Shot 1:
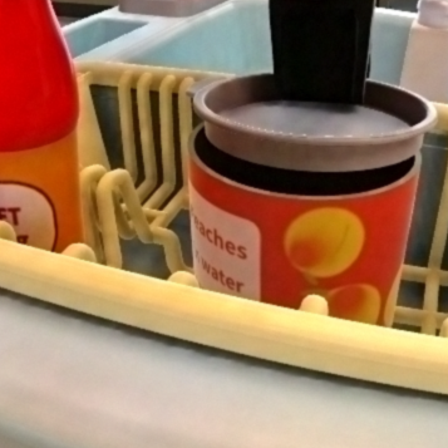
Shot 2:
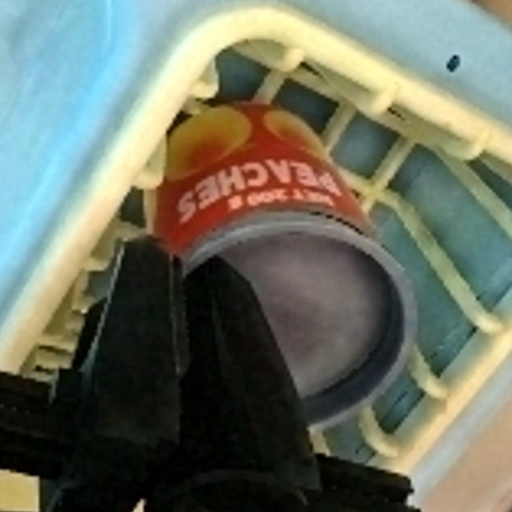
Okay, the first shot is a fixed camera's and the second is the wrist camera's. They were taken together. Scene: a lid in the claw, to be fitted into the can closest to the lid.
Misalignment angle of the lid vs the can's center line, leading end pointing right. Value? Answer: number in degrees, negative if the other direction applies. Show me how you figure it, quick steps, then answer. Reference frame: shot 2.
Leading end at (275, 311)
10 mm back along its center line: (283, 343)
If it were straight, that would be at (286, 343)
The difference has a component of 2.8 px left
At about 4.28 px/mm, that's 2.8 / 4.28 = 0.7 mm
Its rear end leans asin(0.7 / 10) = 4° that way, so its leading end points right
So: 4

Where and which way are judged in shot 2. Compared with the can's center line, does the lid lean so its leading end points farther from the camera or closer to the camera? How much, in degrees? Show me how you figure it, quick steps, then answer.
If it were straight, the lid would be seen about 46° from end-on
It's seen about 44° from end-on
Its rear end leans 46 - 44 = 2° closer to the camera, so its leading end points farther from the camera
So: Farther, 2°

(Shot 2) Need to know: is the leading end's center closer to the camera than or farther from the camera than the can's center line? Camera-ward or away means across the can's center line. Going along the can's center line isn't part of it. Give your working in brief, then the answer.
Shot 2: leading end at (275, 311), can at (277, 310)
Shot 1: leading end at (314, 130), can at (305, 143)
Let g be the gap along the axis, d the offset away from shot 2's camera, and s the offset to the right in shot 2
s ≈ -0.5 mm
In shot 2 it looks 0.2 mm out along the axis: 0.71 g + 0.7 d = 0.2
In shot 1 it looks 3.8 mm out along the axis: 0.92 g - 0.22 d - 0.33 s = 3.8
Solving: g = 3.2 mm, d = -3.0 mm
So: Closer
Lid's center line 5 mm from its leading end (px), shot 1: (315, 112)
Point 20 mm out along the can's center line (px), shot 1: (310, 72)
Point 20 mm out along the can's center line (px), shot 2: (298, 376)
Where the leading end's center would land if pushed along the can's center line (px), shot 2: (273, 302)
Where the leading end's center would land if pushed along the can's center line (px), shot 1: (313, 141)
